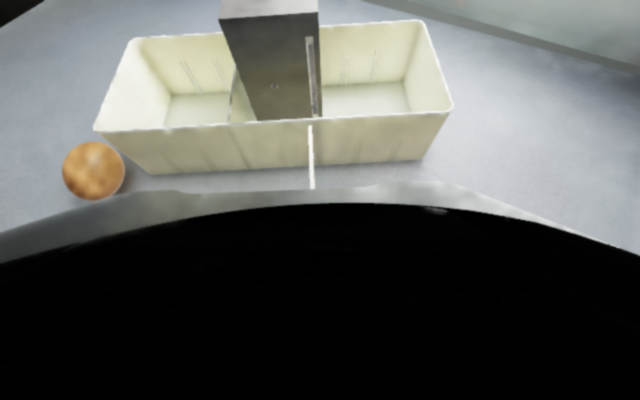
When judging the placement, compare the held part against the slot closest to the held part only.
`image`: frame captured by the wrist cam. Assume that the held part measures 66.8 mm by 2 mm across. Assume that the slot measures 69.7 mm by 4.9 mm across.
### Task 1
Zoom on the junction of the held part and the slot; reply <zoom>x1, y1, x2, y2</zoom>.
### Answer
<zoom>200, 0, 460, 260</zoom>
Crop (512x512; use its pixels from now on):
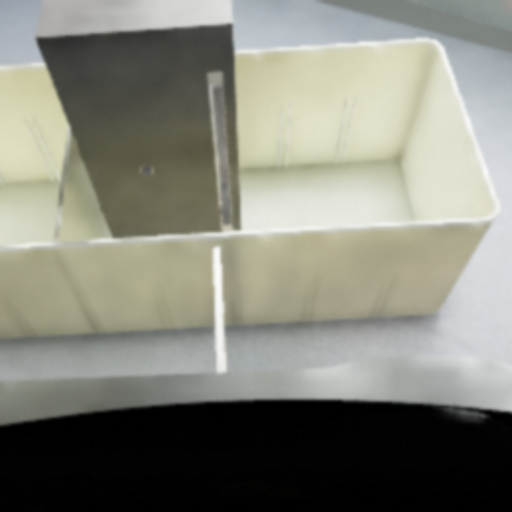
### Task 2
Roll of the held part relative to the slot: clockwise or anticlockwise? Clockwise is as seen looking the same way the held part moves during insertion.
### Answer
Clockwise
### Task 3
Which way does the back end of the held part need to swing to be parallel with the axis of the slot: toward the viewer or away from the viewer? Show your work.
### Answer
If it were straight, the held part would be seen about 55° from end-on
It's seen about 61° from end-on
Its back end leans 61 - 55 = 6° away from the viewer, so its leading end points toward the viewer
So: Toward
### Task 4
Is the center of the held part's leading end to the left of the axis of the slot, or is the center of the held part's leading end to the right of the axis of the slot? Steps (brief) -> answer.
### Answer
Leading end at x=220, y=302, slot at x=222, y=165
Gap along the axis ≈ 69.4 mm
Pushed straight in, it lands at x=214, y=166
Its miss has a component of 7.8 px to the left
Scale that way ≈ 2.36 px/mm
Offset = 7.8 / 2.36 = 3.3 mm
So: Left
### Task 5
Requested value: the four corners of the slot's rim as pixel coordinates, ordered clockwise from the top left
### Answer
x=209, y=84, x=222, y=83, x=231, y=224, x=221, y=225
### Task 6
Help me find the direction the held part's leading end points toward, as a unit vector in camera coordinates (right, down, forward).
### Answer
[-0.04, -0.95, 0.32]
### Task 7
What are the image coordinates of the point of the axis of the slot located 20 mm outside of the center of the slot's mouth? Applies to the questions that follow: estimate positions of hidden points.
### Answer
x=224, y=200
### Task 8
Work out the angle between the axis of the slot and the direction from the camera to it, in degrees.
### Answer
40
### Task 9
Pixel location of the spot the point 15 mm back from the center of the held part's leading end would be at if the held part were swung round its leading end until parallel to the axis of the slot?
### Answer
x=221, y=337
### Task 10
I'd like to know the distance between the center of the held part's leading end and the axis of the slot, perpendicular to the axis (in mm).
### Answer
3.3
